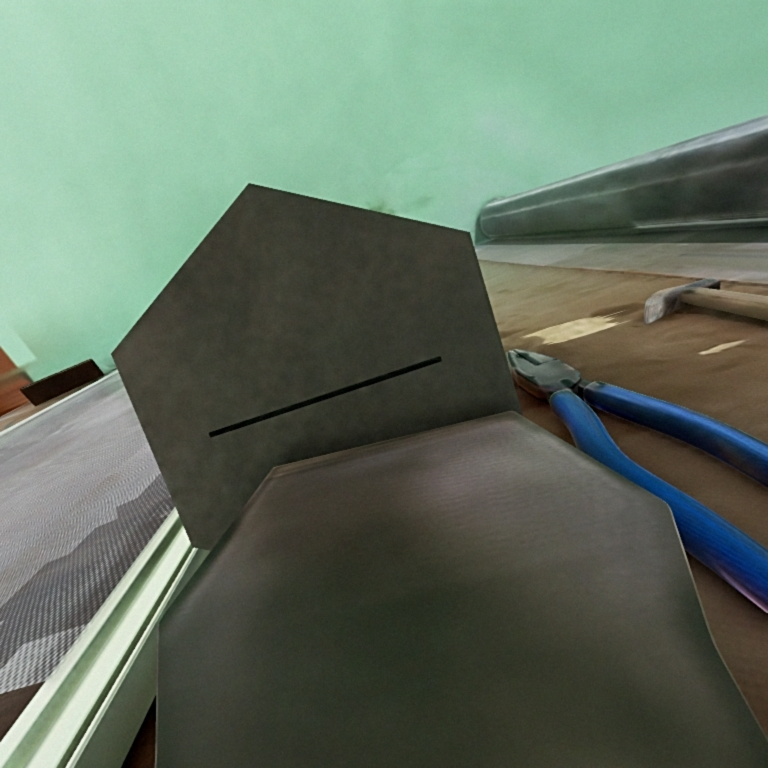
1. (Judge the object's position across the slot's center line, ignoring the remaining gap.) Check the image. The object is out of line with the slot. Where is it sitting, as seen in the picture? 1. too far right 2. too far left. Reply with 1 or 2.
1

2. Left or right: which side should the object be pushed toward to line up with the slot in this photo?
left

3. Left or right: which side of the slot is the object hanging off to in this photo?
right

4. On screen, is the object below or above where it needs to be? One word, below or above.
below

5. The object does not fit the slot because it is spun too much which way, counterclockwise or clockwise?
clockwise

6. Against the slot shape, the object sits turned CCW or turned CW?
CW

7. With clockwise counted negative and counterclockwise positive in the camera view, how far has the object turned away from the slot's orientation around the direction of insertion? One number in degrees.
-4.8°
